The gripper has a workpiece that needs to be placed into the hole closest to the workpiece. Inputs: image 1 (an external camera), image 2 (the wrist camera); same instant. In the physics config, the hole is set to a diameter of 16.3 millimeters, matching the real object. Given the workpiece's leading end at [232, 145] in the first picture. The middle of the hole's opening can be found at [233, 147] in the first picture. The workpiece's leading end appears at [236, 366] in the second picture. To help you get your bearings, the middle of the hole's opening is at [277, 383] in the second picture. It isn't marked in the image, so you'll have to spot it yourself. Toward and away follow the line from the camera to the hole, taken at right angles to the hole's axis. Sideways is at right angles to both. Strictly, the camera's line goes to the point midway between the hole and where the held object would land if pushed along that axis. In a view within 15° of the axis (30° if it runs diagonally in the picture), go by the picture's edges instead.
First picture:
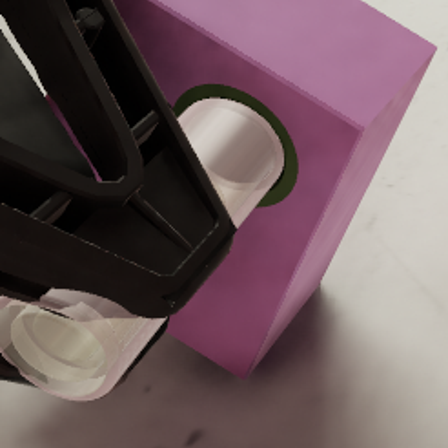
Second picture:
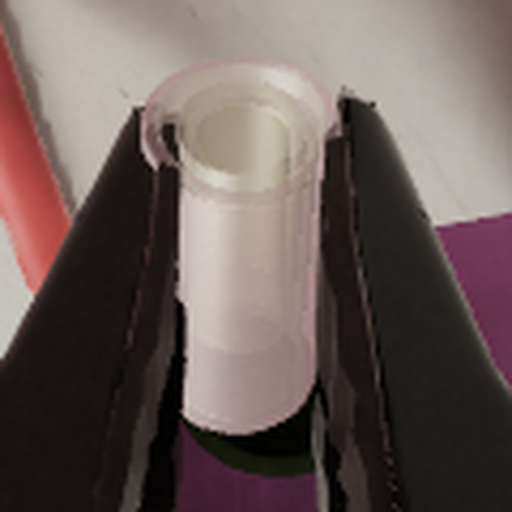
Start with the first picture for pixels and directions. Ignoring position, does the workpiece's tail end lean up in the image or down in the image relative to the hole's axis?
Down
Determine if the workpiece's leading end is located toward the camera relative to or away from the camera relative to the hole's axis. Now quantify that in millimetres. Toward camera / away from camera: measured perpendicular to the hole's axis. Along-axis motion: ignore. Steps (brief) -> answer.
The first picture: leading end at [232, 145], hole at [233, 147]
The second picture: leading end at [236, 366], hole at [277, 383]
Let g be the gap along the axis, d the offset away from the first picture's camera, and s the offset downward in the first picture
s ≈ -0.4 mm
In the first picture it looks -0.1 mm out along the axis: 0.75 g + 0.66 d = -0.1
In the second picture it looks -4.2 mm across the axis (right is positive): 1.0 d + 0.01 s = -4.2
Solving: g = 3.6 mm, d = -4.2 mm
So: 4.2 mm toward
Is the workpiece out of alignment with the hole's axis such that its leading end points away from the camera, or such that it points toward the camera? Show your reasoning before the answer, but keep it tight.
If it were straight, the workpiece would be seen about 49° from end-on
It's seen about 47° from end-on
Its tail end leans 49 - 47 = 2° toward the camera, so its leading end points away from the camera
So: Away
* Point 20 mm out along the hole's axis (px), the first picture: [138, 235]
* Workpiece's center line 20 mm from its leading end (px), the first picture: [145, 243]
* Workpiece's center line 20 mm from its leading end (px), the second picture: [239, 250]
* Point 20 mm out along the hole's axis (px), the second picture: [290, 289]
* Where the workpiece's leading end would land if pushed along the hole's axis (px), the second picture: [235, 381]
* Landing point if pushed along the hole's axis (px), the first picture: [247, 131]
